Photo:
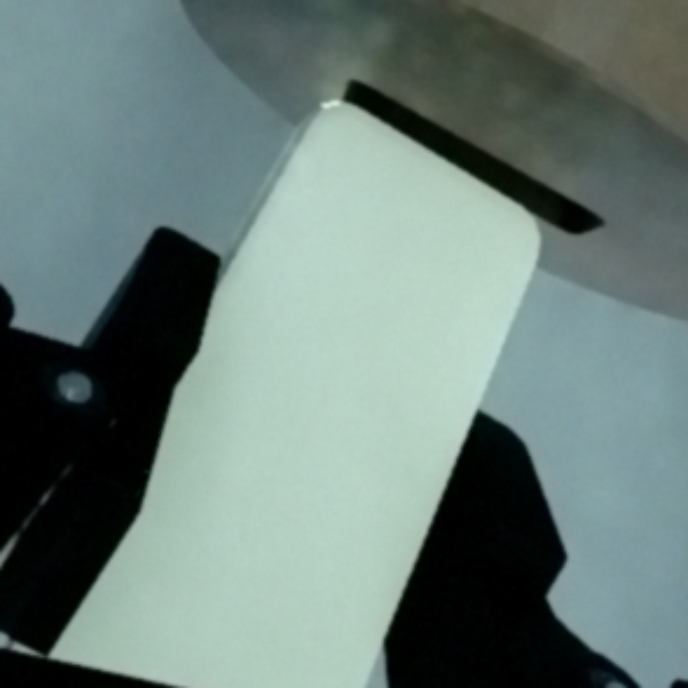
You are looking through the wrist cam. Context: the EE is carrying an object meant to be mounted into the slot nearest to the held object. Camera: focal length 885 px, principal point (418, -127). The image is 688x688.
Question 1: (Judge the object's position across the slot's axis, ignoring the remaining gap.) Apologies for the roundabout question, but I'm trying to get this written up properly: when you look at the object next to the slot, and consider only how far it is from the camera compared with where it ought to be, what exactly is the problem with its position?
It's too far from the camera
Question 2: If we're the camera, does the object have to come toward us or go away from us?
toward us
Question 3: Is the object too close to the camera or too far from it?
Too far
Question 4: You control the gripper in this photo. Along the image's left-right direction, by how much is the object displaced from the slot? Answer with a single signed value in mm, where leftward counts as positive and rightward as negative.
+3.8 mm
